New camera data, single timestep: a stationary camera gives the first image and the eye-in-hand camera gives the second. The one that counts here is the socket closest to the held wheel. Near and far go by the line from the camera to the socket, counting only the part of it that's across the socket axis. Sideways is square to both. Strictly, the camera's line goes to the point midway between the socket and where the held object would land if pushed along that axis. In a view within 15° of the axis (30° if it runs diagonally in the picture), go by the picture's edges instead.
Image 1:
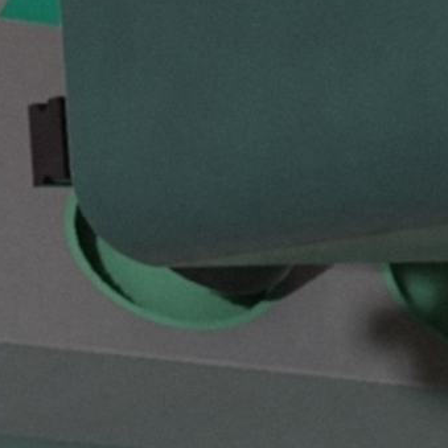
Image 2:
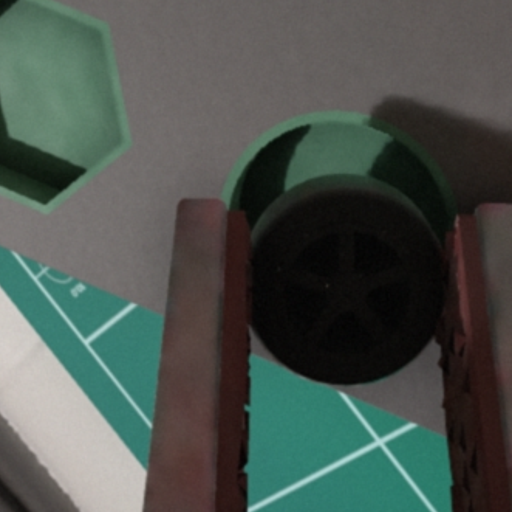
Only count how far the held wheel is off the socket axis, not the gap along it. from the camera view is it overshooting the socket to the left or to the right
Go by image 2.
to the right

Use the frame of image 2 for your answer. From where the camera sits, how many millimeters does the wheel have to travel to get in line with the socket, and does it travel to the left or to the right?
2.4 mm, to the left

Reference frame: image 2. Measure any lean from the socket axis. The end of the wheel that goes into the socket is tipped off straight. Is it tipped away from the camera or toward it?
away

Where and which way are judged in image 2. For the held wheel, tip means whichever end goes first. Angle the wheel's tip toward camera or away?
toward

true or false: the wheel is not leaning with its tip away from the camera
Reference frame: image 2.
false

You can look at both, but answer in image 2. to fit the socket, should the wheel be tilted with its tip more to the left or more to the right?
right

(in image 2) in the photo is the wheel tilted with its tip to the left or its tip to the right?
left

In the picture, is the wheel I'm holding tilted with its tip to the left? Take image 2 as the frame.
Yes

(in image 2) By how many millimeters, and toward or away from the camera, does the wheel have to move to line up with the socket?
2.5 mm toward the camera.

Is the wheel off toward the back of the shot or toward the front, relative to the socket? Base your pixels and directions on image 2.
Toward the back
